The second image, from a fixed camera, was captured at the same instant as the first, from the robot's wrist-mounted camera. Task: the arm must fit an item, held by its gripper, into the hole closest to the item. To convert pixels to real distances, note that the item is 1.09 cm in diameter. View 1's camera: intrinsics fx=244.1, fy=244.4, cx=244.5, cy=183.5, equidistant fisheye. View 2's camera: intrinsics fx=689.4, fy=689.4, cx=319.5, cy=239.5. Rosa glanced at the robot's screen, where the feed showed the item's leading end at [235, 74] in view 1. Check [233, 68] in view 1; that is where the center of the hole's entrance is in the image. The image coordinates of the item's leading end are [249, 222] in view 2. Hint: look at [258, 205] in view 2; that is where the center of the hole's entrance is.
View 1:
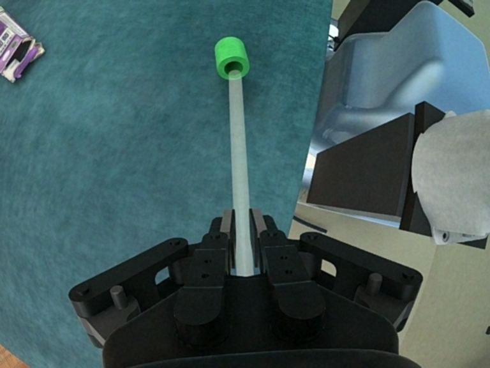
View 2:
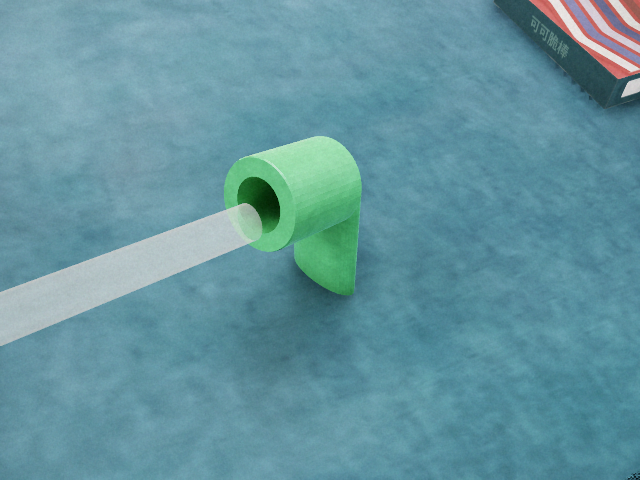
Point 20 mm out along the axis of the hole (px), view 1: [236, 83]
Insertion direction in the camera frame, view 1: [-0.15, -0.91, 0.38]
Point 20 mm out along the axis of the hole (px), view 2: [205, 224]
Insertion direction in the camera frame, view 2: [0.62, -0.29, 0.73]
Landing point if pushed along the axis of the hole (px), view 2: [256, 219]
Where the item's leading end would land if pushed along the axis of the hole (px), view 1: [234, 72]
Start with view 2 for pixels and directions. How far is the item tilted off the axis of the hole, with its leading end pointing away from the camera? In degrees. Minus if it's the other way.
-8.2
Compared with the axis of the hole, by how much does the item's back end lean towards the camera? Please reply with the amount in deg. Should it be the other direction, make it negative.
-8.2
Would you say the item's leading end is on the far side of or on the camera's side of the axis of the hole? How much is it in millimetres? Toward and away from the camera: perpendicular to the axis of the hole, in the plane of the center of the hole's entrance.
Far side, 2.6 mm
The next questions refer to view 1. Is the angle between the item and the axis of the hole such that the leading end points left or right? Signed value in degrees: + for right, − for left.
6.4
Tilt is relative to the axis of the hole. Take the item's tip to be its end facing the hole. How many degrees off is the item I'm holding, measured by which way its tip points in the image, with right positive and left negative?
6.4°
